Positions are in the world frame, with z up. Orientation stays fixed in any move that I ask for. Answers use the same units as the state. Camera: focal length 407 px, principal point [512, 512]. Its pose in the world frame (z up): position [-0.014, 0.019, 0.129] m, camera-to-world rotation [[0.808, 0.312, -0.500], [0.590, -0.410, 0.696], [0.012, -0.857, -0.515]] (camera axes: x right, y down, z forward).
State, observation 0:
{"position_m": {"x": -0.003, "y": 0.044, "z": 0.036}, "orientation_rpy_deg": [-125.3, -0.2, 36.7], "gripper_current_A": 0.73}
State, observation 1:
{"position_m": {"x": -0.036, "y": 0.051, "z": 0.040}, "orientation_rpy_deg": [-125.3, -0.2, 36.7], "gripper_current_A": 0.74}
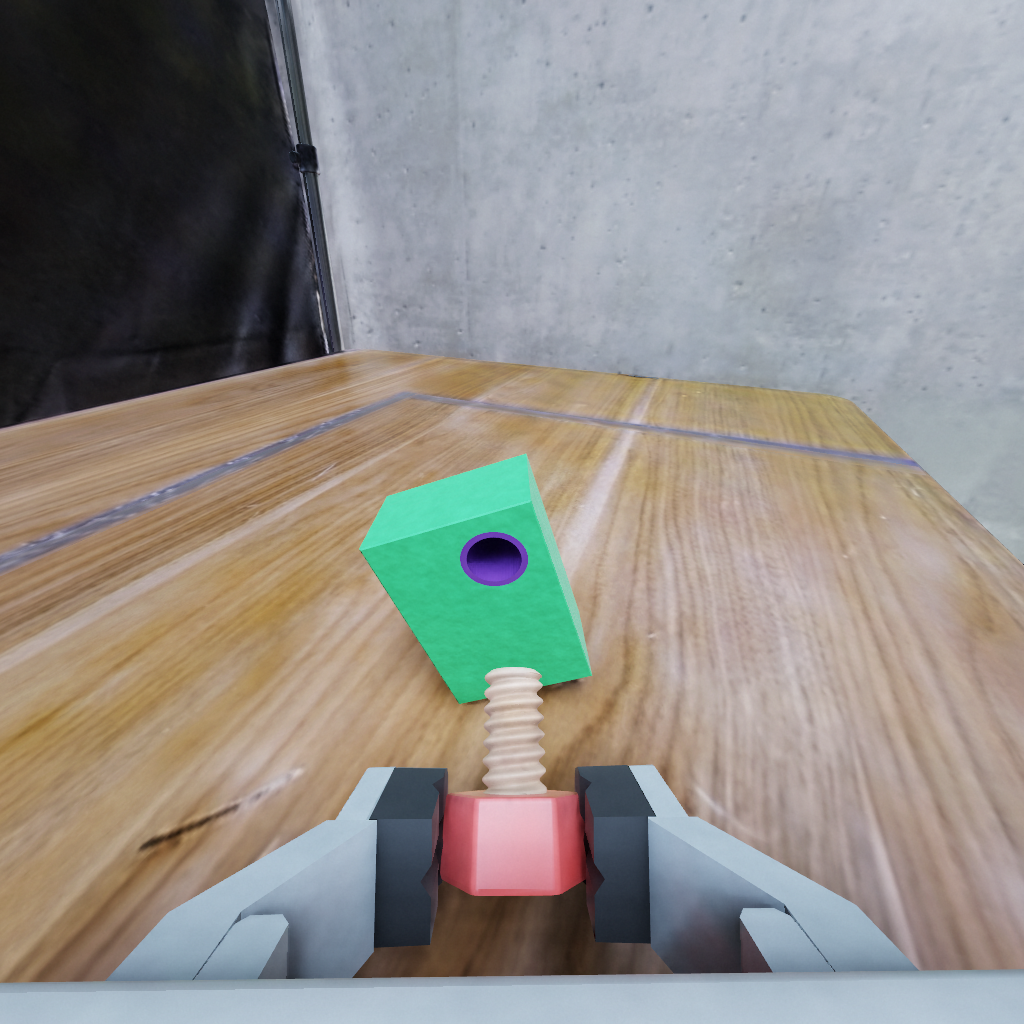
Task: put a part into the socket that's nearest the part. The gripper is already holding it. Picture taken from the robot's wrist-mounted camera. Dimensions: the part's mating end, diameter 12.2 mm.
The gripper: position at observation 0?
{"x": -0.003, "y": 0.044, "z": 0.036}
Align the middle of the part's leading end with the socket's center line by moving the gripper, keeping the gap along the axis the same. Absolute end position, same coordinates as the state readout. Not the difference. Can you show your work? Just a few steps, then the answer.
Now at {"x": -0.036, "y": 0.051, "z": 0.040}
Move by {"x": -0.004, "y": -0.003, "z": 0.008}
x: -0.036 - 0.004 = -0.040
y: 0.051 - 0.003 = 0.048
z: 0.040 + 0.008 = 0.048
Answer: {"x": -0.040, "y": 0.048, "z": 0.048}
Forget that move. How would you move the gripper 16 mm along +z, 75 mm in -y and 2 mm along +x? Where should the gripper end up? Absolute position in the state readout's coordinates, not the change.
{"x": -0.034, "y": -0.024, "z": 0.056}
